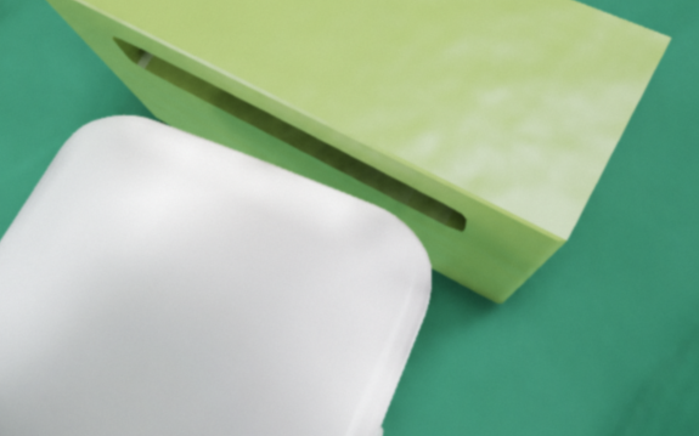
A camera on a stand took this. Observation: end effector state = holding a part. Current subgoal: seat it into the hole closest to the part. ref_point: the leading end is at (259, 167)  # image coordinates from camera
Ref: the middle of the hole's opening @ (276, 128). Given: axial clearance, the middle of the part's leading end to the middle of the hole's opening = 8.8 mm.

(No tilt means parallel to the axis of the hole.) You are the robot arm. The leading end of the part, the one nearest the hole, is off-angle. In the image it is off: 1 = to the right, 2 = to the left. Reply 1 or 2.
2

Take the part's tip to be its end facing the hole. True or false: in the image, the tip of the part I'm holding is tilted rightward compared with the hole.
False

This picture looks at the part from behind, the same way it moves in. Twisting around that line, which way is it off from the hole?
Counterclockwise.

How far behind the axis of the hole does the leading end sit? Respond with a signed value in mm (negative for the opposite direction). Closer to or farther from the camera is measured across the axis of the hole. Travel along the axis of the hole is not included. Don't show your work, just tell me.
-3.2

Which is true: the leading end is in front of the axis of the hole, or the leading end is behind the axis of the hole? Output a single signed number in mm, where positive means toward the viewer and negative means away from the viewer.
3.2

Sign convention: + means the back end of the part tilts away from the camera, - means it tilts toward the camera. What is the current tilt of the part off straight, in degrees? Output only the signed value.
-12.3
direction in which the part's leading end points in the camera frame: [0.44, -0.82, 0.37]
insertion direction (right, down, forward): [0.51, -0.84, 0.16]
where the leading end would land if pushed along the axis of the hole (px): (283, 128)
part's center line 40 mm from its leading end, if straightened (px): (144, 356)
